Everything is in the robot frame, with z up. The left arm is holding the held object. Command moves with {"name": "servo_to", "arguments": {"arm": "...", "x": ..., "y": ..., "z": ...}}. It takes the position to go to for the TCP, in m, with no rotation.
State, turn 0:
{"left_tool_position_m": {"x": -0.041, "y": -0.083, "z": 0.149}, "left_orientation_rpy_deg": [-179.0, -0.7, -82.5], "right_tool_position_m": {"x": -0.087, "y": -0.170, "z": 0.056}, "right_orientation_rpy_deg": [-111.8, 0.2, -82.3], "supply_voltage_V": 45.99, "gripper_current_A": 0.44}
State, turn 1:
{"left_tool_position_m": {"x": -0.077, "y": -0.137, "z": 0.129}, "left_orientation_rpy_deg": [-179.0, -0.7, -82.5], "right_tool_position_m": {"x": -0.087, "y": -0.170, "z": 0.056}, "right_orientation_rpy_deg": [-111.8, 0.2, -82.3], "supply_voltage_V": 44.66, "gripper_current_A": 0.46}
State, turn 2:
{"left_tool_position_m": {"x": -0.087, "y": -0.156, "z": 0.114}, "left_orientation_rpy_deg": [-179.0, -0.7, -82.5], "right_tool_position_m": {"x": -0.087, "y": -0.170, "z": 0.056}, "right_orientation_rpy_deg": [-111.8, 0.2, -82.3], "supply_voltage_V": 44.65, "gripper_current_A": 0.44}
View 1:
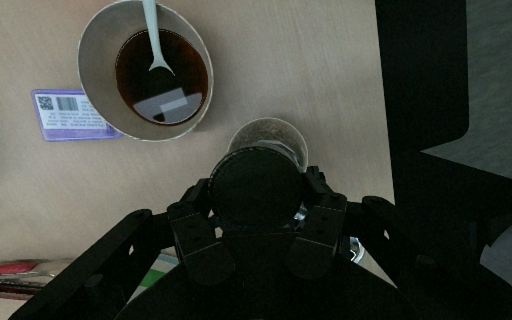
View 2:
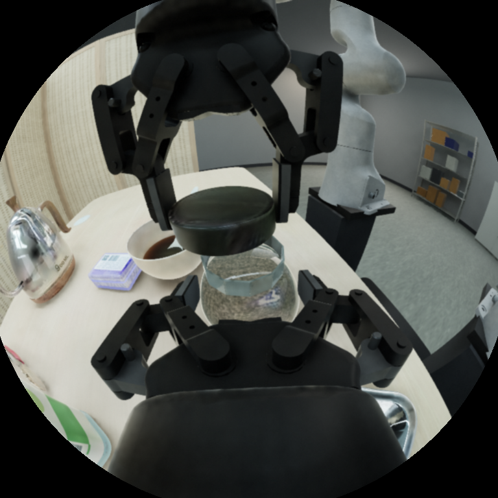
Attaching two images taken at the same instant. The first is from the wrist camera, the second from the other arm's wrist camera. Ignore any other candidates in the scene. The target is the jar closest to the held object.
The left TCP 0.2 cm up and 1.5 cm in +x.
{"name": "servo_to", "arguments": {"arm": "left", "x": -0.072, "y": -0.156, "z": 0.116}}
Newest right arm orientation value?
[-111.8, 0.2, -82.3]
